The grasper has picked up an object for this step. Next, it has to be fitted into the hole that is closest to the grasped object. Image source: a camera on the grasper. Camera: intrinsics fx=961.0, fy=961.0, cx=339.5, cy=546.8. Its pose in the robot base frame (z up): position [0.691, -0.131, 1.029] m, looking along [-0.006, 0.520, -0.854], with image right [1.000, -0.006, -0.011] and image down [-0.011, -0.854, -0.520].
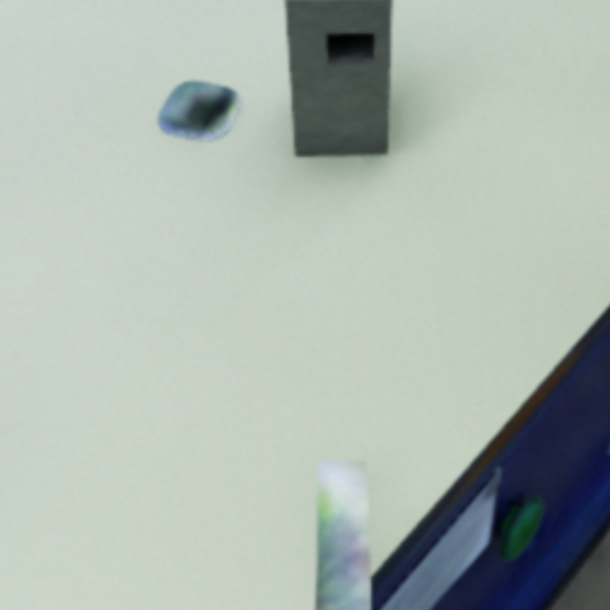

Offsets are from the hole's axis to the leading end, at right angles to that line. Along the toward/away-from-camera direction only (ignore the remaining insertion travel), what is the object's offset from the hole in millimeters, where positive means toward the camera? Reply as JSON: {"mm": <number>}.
{"mm": -4.7}

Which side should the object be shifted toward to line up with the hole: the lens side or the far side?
the lens side

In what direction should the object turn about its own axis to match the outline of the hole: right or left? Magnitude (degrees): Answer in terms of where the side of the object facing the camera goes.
Left, 6 degrees

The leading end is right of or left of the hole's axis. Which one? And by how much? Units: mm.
Left, 5.5 mm

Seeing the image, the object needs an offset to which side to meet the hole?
The right

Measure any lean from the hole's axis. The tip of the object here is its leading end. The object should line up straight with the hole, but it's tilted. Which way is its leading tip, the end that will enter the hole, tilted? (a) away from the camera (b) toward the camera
a

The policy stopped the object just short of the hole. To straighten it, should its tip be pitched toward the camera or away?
Its tip should be pitched toward the camera.

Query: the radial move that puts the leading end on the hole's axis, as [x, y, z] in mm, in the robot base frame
[5.5, 0.0, 4.7]

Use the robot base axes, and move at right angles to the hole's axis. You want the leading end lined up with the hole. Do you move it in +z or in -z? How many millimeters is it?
+z, 4.7 mm

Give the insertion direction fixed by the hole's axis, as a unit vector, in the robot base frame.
[0.00, 1.00, 0.00]

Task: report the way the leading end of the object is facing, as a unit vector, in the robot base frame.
[-0.01, 0.97, -0.24]

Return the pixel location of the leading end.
(341, 469)

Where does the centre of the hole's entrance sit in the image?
(350, 49)

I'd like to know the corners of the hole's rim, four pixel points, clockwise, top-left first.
(326, 34), (374, 33), (373, 63), (327, 64)

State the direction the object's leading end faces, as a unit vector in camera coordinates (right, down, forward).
[-0.01, -0.71, 0.71]

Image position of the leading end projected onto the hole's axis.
(358, 460)

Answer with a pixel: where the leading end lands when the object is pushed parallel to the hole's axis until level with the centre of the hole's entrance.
(337, 59)

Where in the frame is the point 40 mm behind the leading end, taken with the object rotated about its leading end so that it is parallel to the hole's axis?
(342, 579)
